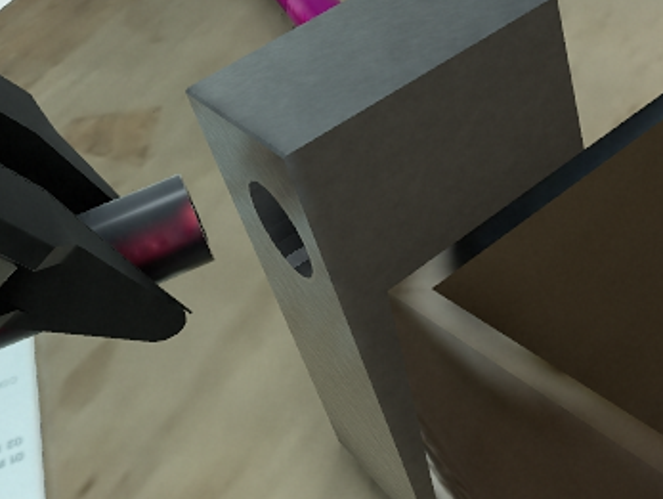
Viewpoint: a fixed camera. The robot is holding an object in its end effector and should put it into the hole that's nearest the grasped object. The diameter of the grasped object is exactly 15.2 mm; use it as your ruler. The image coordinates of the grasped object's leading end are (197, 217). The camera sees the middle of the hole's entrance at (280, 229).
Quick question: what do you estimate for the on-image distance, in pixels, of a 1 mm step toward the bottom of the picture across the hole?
6.2
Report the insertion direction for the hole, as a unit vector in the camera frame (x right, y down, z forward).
[0.83, -0.51, 0.24]
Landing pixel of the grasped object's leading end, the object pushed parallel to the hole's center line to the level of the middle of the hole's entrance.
(246, 188)
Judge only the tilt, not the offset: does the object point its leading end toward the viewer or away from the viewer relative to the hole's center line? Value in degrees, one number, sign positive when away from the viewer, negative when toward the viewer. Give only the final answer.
-11.6
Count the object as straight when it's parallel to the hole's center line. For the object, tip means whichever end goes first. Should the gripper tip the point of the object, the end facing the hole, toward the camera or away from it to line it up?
Away from it
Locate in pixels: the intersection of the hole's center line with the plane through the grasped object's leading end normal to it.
(230, 260)
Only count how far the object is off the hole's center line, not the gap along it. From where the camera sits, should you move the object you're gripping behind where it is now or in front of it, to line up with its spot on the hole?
In front
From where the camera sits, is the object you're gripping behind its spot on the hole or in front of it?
Behind
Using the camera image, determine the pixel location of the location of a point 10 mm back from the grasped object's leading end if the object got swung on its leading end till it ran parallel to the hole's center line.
(144, 248)
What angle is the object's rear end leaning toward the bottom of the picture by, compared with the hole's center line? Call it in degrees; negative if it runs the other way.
-8.9
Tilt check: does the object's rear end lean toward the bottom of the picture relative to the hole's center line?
no
